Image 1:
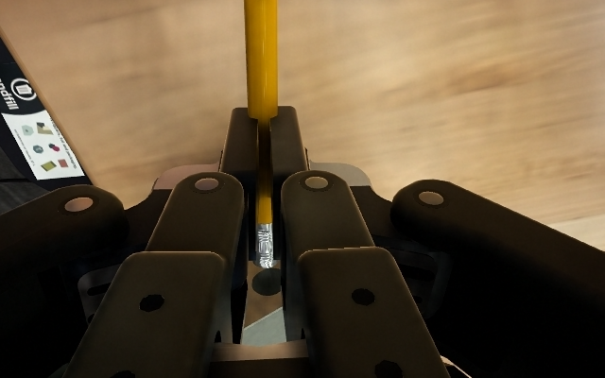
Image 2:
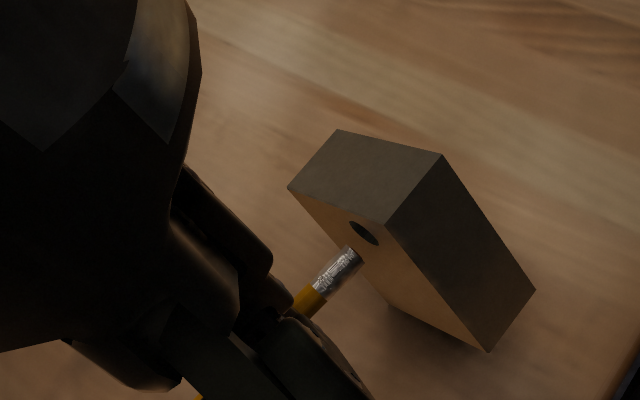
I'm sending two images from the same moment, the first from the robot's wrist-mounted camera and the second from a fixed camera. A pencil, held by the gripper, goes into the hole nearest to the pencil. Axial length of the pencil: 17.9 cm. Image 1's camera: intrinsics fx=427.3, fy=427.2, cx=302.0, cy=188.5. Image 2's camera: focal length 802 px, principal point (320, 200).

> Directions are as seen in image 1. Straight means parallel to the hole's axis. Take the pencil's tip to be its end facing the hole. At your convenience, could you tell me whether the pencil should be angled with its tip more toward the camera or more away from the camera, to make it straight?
Away
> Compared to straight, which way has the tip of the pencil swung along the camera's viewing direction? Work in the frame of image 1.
Toward the camera
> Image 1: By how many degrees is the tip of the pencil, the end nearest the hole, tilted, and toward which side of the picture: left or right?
11° to the left
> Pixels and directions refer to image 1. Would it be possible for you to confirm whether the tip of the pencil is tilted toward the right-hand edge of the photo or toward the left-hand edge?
It is tilted toward the left-hand edge.
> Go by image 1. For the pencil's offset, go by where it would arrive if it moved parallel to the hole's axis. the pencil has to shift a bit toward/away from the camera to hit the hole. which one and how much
toward, 3.8 mm
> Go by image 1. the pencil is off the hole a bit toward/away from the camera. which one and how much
away, 3.8 mm
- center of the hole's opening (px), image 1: (269, 281)
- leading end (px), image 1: (265, 261)
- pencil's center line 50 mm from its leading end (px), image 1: (262, 95)
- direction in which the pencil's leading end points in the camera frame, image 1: [-0.03, 0.87, 0.49]
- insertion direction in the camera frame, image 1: [0.13, 0.78, 0.61]
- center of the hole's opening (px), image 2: (363, 233)
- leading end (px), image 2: (357, 252)
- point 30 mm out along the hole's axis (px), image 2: (296, 315)
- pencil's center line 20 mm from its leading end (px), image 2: (307, 302)
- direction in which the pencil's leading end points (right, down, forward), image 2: [0.70, -0.71, 0.03]
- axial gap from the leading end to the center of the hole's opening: 4.8 mm
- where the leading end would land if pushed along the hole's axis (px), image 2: (367, 239)
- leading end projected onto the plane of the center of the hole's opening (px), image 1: (268, 271)
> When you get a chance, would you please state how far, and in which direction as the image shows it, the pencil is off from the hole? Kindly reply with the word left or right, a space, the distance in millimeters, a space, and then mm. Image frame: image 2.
right 1.9 mm
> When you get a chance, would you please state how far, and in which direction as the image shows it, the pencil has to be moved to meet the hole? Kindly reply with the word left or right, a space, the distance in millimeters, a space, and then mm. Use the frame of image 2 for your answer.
left 1.9 mm
